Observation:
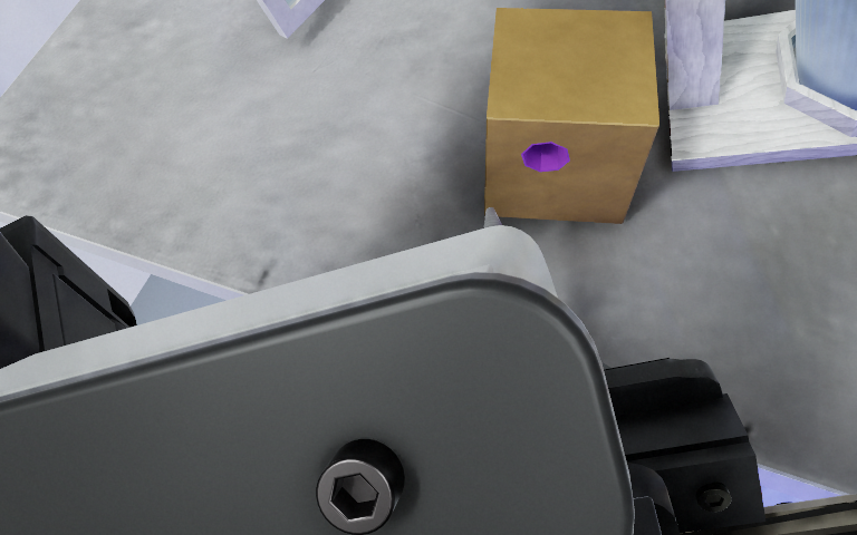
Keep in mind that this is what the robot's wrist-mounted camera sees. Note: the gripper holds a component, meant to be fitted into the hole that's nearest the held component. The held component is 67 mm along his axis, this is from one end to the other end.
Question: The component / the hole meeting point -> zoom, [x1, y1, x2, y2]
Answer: [390, 30, 600, 240]
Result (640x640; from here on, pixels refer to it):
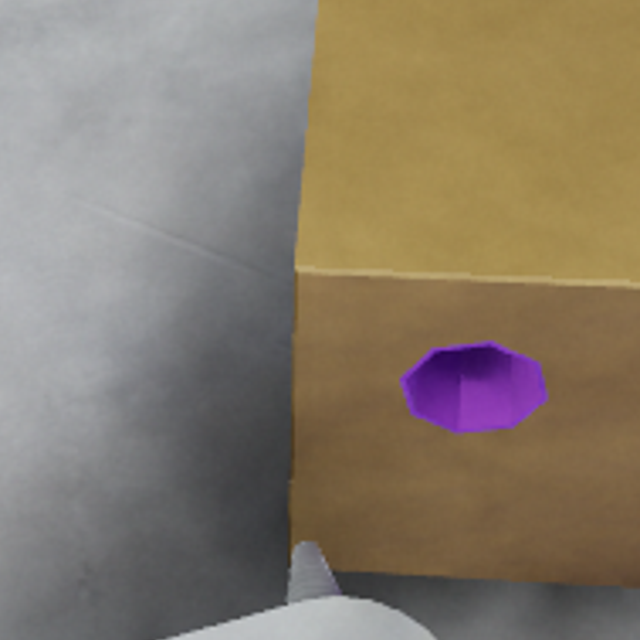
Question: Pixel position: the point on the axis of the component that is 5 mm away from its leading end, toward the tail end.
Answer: (311, 582)
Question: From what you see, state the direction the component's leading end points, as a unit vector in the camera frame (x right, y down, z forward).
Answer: [-0.09, -0.85, 0.52]
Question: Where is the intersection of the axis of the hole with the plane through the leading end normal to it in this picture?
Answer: (467, 581)
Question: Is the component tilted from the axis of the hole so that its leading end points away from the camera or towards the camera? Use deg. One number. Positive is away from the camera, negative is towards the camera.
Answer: 2.6
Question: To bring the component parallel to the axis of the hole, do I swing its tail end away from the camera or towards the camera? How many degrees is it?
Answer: away, 2.6 degrees
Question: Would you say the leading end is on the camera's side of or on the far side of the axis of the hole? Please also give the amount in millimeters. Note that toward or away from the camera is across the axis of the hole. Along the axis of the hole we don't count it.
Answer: camera's side, 5.6 mm
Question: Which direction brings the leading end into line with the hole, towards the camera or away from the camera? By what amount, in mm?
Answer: away, 5.6 mm
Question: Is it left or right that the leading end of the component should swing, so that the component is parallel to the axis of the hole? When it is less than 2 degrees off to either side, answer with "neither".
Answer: right
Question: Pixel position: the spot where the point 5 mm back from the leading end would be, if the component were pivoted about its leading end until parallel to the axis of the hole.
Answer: (302, 584)
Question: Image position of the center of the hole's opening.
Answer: (473, 388)
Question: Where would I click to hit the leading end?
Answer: (305, 546)
